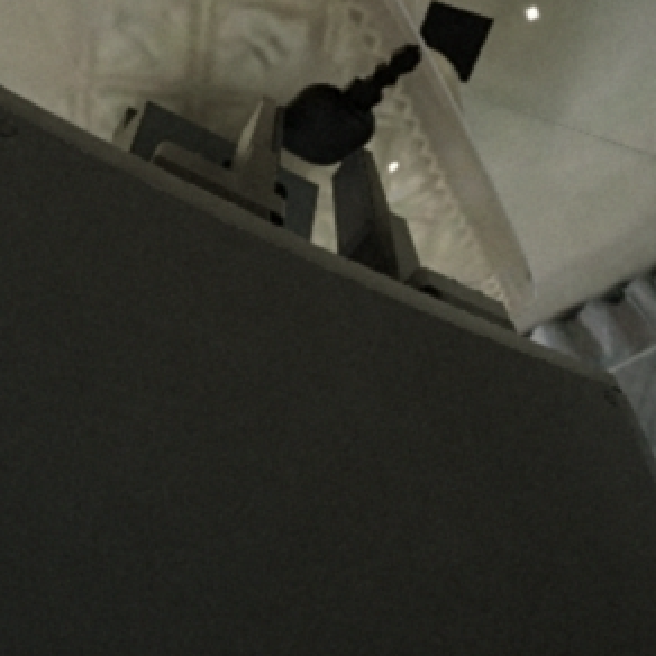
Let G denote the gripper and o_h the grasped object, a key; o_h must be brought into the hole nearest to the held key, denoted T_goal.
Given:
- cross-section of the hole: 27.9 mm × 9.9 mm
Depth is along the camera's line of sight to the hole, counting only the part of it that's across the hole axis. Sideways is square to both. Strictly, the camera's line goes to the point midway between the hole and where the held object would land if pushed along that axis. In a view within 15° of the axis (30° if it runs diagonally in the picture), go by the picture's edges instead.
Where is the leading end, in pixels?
(295, 148)
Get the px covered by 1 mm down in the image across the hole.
2.8
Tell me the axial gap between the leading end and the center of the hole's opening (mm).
19.8 mm
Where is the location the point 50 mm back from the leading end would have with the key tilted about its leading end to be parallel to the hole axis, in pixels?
(396, 81)
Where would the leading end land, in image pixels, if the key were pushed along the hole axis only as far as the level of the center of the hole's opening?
(265, 168)
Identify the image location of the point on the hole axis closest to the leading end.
(285, 163)
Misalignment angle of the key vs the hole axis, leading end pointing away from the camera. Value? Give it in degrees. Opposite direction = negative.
+7.1
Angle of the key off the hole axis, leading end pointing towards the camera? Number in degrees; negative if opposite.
-7.1
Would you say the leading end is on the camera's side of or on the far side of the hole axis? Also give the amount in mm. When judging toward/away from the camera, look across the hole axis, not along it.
far side, 7.7 mm
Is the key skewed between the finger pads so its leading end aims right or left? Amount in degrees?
left, 2.9°
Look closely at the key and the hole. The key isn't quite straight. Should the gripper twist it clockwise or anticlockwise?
anticlockwise
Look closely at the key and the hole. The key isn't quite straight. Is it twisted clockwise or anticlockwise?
clockwise
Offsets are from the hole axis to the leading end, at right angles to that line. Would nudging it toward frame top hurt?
Yes
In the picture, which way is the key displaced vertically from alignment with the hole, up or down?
Up
